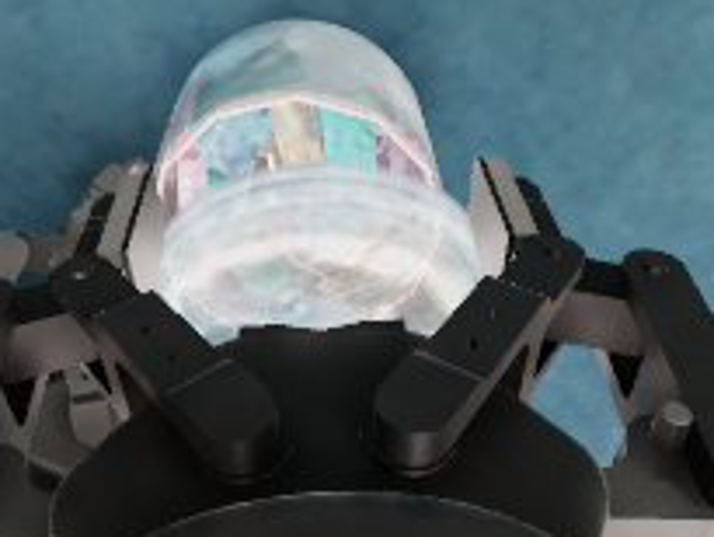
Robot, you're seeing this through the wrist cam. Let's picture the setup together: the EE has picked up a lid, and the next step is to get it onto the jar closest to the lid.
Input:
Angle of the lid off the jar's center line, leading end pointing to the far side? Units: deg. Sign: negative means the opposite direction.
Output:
-12
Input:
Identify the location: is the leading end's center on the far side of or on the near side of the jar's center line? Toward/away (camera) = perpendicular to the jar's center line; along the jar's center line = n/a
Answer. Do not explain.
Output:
Far side
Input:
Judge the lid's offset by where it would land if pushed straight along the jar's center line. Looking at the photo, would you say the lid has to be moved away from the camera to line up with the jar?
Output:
No
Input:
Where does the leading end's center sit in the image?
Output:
(319, 292)
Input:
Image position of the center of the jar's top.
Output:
(296, 235)
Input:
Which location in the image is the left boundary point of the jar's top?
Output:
(151, 234)
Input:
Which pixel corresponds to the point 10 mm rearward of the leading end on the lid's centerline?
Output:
(321, 319)
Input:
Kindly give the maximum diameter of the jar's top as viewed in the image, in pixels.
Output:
289 px
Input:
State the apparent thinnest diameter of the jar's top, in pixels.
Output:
241 px
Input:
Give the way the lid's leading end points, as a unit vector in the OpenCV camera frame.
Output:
[-0.05, -0.77, 0.63]
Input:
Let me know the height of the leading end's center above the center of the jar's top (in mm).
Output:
23.9 mm
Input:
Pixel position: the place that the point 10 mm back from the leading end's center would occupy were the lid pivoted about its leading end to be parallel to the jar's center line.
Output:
(320, 314)
